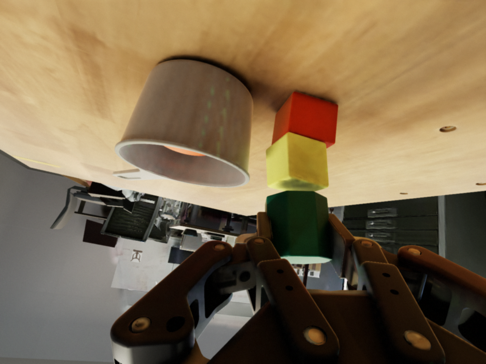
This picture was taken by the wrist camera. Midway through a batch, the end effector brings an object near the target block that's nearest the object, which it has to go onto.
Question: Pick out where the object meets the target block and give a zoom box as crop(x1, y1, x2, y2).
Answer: crop(230, 160, 360, 290)
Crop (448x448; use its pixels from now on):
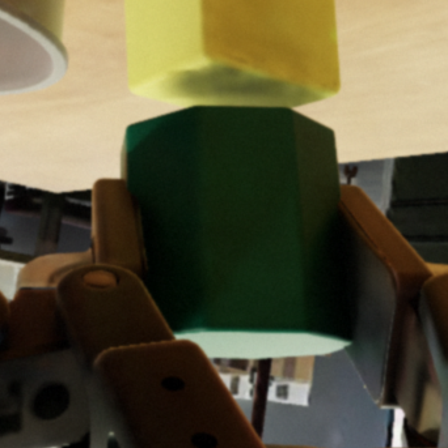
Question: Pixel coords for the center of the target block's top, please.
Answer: (226, 96)
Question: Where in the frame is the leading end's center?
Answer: (222, 140)
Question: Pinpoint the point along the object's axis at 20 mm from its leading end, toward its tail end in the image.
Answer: (228, 245)
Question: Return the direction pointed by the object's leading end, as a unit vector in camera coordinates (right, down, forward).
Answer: [0.02, -0.92, 0.40]
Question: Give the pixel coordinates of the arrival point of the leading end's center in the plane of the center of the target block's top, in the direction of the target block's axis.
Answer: (228, 95)
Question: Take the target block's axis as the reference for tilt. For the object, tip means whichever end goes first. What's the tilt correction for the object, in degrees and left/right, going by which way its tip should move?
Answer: 10° right
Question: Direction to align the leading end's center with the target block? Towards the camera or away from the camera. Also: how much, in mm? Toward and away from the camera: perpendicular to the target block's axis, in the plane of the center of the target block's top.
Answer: 1 mm away
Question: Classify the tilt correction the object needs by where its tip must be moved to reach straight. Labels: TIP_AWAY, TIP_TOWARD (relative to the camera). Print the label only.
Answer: TIP_TOWARD
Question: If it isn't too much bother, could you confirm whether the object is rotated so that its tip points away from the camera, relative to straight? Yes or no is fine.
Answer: Yes
